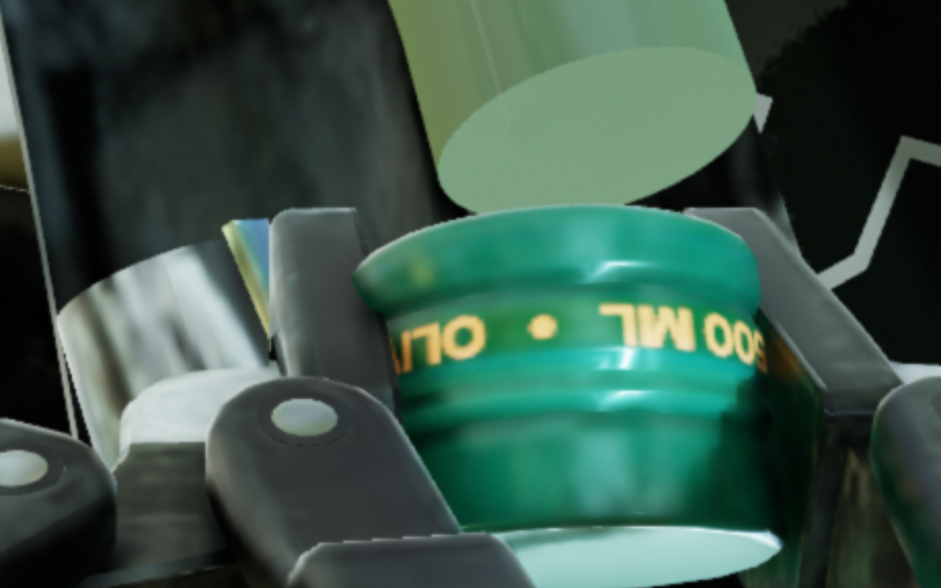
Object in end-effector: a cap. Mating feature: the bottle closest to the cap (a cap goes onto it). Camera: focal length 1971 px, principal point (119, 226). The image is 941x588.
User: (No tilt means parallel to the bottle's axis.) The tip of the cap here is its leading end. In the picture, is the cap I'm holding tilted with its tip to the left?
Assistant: No
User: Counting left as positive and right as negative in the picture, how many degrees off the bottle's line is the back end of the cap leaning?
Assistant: 11°
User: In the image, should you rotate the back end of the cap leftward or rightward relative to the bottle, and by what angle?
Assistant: Rightward, 11°
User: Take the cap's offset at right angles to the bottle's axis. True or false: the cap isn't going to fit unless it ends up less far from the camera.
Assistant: True
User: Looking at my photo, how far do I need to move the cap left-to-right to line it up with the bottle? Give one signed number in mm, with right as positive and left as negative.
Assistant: +6 mm
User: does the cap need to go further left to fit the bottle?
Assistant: no
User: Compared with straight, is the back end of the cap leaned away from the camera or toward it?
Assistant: Away from the camera
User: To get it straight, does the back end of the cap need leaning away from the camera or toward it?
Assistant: Toward the camera
